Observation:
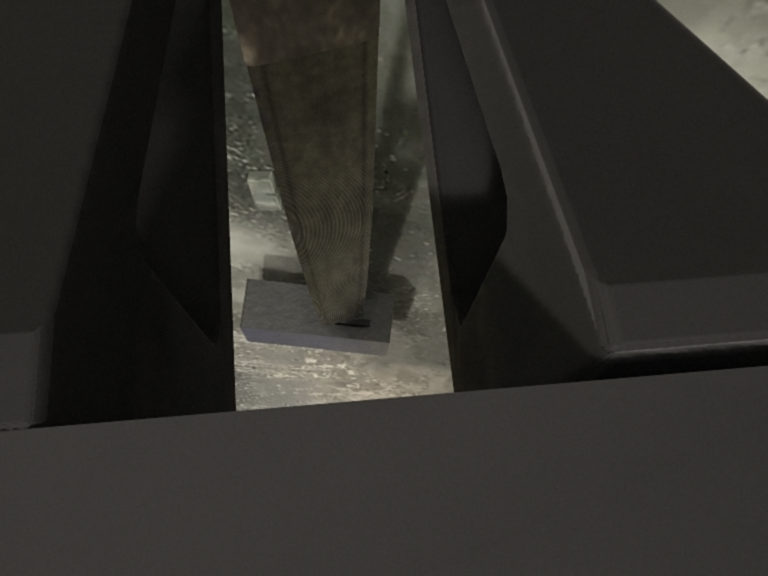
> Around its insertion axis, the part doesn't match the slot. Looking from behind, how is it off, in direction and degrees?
Counter-clockwise by 21°

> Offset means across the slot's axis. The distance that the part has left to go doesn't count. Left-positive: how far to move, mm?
-1.9 mm

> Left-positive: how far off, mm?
1.9 mm
